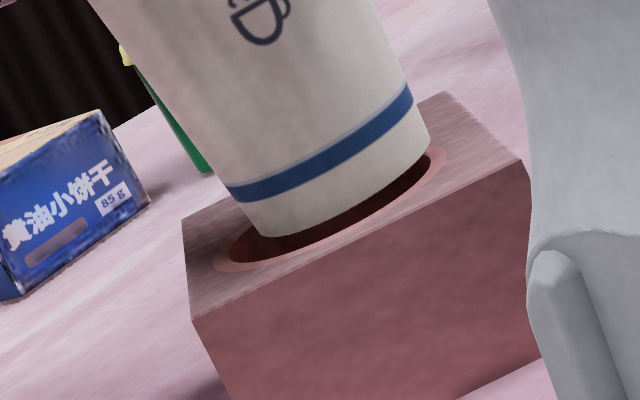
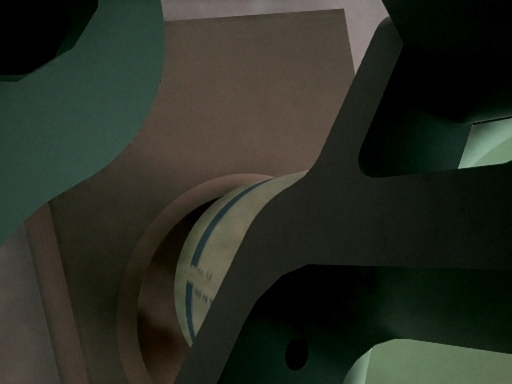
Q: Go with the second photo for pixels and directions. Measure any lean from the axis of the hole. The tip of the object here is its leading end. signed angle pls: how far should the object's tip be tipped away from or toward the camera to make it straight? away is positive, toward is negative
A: -3°

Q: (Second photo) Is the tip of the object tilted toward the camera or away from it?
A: away

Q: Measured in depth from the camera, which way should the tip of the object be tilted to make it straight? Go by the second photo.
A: Toward the camera

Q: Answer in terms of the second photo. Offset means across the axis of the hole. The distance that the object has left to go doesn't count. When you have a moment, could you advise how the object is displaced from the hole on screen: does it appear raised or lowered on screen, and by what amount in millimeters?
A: Raised, 7.7 mm

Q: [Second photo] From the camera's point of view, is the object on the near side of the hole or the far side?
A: The far side.

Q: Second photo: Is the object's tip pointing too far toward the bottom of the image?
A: No
